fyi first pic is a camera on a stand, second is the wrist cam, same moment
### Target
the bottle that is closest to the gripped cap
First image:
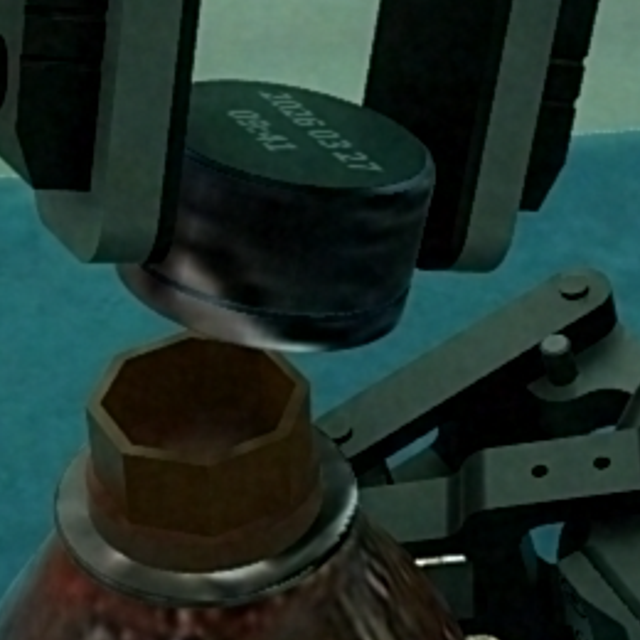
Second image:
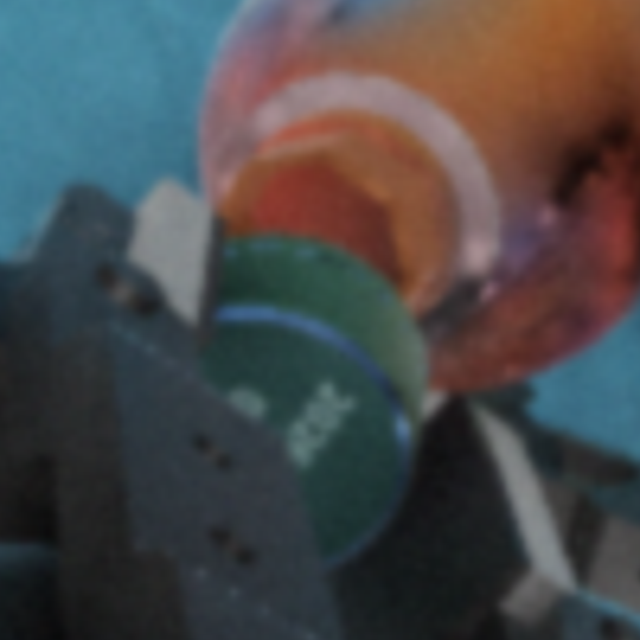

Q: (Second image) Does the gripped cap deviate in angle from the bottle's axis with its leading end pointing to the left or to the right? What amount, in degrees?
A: left, 12 deg
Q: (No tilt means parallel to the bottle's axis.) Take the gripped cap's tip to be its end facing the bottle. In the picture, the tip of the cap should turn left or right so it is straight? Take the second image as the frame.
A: right
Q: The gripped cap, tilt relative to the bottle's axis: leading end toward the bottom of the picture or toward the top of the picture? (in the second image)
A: up
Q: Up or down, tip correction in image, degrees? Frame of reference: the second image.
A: Down 6°
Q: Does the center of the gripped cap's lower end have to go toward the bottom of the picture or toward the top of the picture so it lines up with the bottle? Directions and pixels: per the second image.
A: up
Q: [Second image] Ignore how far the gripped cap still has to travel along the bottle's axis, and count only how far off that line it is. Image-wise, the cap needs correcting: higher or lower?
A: Higher
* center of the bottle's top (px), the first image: x=197, y=392
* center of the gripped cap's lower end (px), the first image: x=259, y=280
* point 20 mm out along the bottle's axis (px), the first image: x=187, y=227
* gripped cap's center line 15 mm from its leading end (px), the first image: x=288, y=136
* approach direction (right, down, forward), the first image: [0.03, 0.82, 0.57]
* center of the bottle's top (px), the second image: x=309, y=256
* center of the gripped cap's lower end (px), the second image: x=278, y=369
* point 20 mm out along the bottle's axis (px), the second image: x=238, y=316
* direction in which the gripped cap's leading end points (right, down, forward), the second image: [0.17, -0.30, 0.94]
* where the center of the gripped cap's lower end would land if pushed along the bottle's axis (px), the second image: x=327, y=321
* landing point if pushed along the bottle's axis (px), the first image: x=263, y=401
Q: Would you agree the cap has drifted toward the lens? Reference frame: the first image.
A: Yes
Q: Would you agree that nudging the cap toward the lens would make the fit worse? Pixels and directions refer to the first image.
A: Yes
